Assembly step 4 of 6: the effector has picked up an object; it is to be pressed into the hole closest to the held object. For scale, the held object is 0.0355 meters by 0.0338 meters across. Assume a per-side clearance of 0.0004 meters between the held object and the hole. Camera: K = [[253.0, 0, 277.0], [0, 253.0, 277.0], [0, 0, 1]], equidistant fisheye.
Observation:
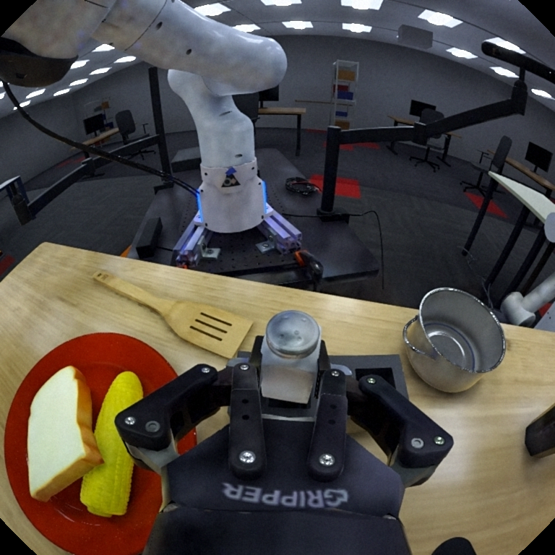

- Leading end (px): (288, 380)
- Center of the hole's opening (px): (289, 387)
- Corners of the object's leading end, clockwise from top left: (271, 357), (313, 363), (307, 404), (262, 396)
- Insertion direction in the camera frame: [0.00, 0.75, 0.66]
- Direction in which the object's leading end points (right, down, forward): [0.00, 0.75, 0.66]
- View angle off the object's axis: 25°
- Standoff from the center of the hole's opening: 8 mm
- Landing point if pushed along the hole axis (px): (288, 384)
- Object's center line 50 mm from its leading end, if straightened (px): (291, 345)
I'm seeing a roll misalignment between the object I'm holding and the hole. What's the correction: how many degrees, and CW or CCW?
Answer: 7° CCW
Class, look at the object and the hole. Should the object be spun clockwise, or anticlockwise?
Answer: anticlockwise
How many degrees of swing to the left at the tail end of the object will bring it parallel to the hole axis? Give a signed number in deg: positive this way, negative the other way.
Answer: 0
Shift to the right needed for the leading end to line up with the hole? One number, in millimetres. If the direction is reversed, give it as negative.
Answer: 1
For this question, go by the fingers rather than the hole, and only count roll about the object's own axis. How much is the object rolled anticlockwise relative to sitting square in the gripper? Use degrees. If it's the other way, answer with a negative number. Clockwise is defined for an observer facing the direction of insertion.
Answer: -7
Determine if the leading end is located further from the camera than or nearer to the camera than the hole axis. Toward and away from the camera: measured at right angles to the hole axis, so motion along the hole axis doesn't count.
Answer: Further
